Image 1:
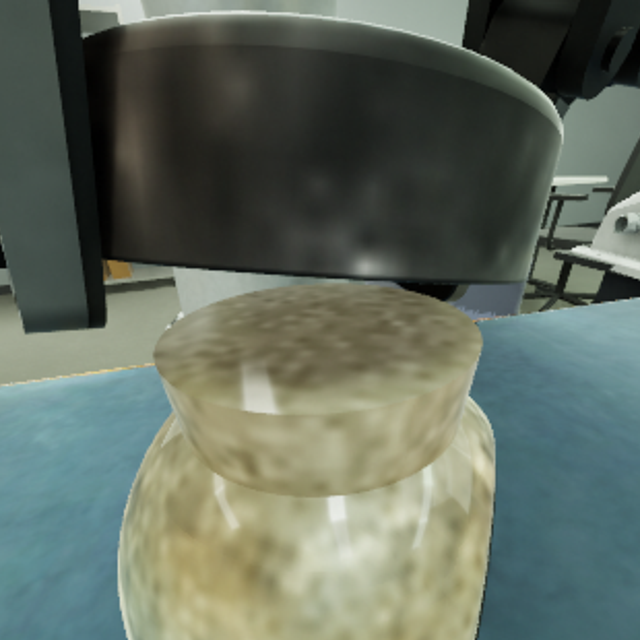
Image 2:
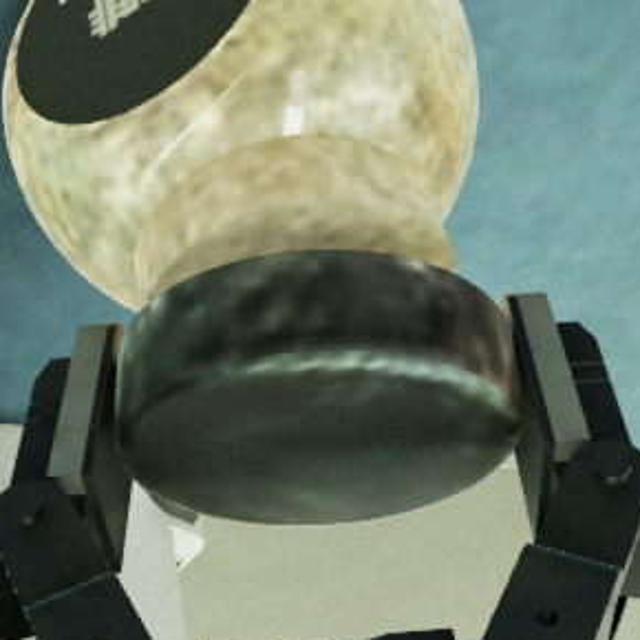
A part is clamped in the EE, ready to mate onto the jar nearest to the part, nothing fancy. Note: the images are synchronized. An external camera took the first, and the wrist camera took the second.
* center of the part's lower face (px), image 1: (307, 263)
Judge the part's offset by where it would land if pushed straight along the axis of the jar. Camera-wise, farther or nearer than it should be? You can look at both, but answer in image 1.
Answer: Farther
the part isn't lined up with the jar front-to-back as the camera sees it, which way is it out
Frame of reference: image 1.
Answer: back, away from the camera
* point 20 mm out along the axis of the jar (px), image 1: (310, 194)
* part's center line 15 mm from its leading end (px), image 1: (312, 156)
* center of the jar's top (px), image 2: (302, 307)
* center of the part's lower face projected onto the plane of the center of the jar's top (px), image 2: (301, 315)
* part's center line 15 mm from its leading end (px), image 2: (320, 445)
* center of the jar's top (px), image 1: (317, 325)
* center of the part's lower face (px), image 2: (315, 363)
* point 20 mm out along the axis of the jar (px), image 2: (331, 405)
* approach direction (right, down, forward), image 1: [0.04, 0.84, 0.54]
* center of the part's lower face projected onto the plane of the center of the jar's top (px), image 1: (311, 321)
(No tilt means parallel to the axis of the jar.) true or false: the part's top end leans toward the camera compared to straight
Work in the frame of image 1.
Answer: false
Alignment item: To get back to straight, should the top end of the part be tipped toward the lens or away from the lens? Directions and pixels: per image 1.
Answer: The top end should be tipped 10° toward the lens.
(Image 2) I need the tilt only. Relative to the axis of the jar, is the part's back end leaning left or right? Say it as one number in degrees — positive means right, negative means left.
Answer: -11
